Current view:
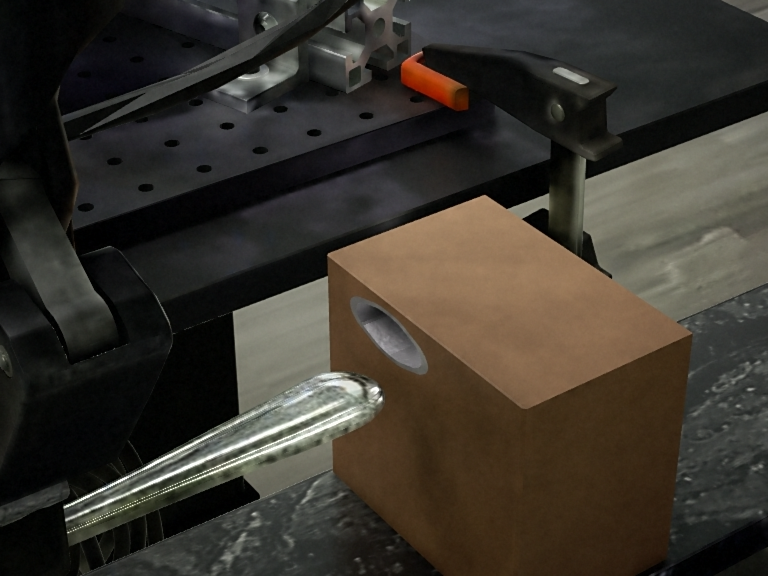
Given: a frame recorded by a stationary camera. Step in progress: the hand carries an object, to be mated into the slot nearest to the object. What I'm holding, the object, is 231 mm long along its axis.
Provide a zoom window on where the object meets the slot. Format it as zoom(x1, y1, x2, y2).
zoom(90, 140, 500, 550)
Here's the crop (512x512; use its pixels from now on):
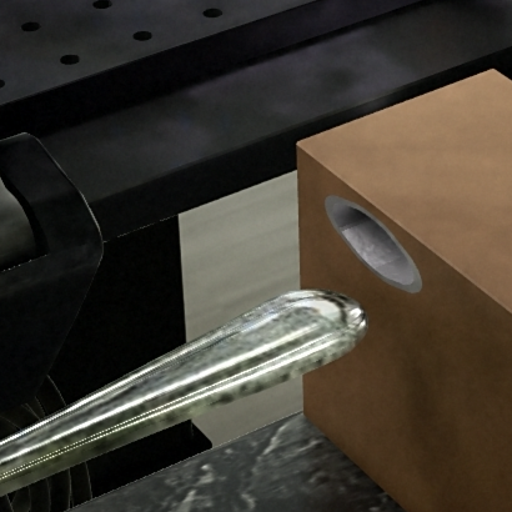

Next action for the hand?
Shift the object 10.1 mm toward the top of the picture. Then guide it straight in.
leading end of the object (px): (357, 305)
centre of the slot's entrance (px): (372, 243)
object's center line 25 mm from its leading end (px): (249, 353)
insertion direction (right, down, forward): [0.82, -0.32, 0.48]
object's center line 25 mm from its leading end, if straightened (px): (249, 350)
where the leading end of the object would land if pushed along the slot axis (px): (392, 290)
